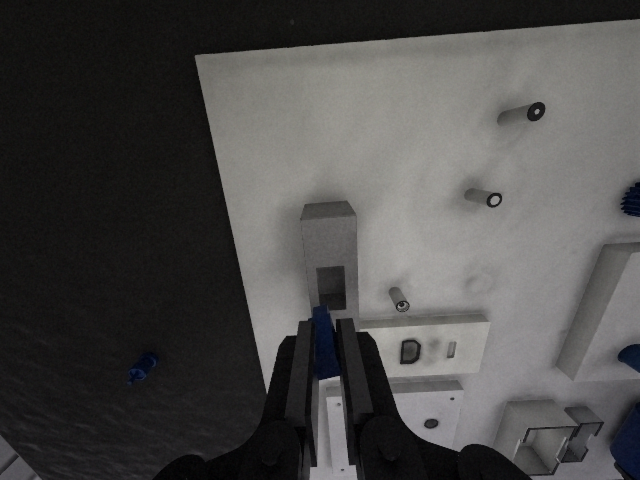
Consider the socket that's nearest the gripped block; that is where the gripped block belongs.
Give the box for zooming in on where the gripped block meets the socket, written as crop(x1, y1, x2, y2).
crop(250, 200, 440, 390)
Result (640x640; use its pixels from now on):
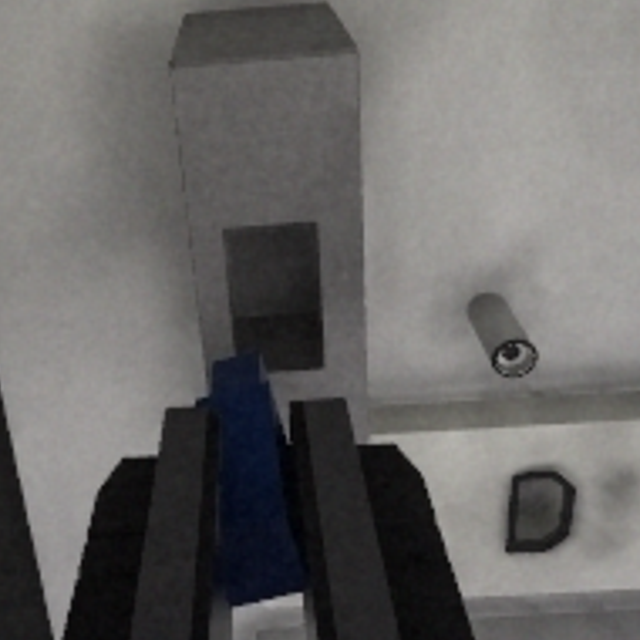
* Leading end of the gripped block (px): (254,413)
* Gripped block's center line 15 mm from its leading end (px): (256,491)
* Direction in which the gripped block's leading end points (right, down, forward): [0.01, -0.24, 0.97]
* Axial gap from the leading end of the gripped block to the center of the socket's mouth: 12 mm
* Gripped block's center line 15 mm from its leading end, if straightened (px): (258,502)
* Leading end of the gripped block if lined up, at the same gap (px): (280,353)
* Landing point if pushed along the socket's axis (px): (252,356)
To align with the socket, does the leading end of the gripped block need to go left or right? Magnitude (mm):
4 mm right
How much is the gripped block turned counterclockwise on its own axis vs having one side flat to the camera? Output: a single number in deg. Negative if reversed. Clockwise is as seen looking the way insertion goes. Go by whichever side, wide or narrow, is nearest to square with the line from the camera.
15
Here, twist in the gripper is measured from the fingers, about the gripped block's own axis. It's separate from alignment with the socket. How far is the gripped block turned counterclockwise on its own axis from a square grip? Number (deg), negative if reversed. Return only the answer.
12
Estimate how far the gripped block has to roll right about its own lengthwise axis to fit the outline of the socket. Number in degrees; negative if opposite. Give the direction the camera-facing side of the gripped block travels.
11
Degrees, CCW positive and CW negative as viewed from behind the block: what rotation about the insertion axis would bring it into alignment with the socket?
-11°
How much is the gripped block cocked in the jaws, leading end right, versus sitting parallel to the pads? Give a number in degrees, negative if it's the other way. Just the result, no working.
0
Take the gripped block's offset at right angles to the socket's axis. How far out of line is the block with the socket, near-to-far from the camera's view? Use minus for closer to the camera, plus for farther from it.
+9 mm
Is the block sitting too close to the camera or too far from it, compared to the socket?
Too far
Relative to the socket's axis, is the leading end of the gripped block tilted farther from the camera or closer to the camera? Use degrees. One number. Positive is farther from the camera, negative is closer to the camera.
6
